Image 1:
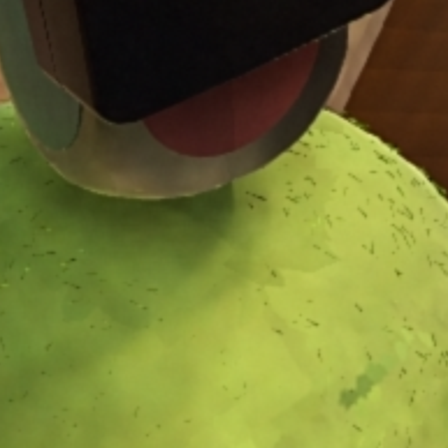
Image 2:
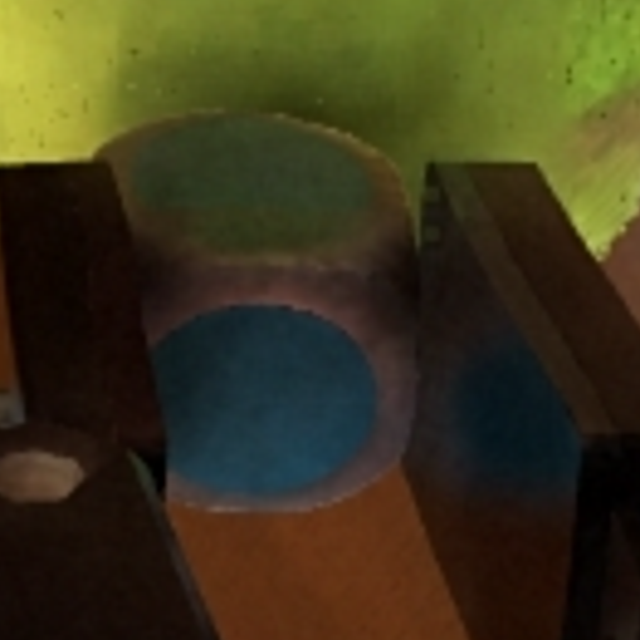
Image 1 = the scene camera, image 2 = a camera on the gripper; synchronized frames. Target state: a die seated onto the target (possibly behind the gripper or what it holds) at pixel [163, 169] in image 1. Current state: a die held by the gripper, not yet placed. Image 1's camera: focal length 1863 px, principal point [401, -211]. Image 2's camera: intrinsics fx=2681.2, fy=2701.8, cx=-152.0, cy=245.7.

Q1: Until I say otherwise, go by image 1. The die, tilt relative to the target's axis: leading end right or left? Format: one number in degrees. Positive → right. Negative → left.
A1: 7
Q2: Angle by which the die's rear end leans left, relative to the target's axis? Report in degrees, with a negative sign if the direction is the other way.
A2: 7
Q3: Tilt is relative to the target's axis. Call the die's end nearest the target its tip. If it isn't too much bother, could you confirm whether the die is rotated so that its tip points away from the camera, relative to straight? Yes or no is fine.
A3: No
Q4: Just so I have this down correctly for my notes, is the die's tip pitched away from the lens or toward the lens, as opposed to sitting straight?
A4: Toward
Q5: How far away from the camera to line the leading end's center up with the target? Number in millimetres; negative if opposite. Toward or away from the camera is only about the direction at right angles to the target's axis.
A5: 2
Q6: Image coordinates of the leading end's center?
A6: [164, 118]
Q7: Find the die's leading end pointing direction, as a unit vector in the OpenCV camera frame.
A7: [0.04, 0.93, 0.37]
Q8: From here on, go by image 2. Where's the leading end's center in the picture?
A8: [226, 226]
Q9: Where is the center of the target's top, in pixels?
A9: [260, 194]
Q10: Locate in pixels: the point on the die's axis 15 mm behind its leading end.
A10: [257, 344]
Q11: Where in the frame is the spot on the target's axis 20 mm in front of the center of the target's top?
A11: [242, 356]
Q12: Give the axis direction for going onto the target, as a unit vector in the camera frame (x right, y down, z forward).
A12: [0.18, -0.53, 0.83]
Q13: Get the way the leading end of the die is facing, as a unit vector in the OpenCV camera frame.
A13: [0.00, -0.50, 0.87]
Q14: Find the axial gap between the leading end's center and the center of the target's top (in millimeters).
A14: 7 mm
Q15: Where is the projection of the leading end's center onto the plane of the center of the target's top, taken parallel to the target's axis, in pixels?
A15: [233, 177]
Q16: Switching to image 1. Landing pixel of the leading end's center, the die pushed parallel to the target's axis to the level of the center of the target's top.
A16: [161, 191]
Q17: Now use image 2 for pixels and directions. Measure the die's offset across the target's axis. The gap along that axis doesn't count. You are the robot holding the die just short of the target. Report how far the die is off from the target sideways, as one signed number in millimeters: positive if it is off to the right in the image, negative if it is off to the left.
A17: -2 mm
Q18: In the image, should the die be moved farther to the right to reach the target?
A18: Yes
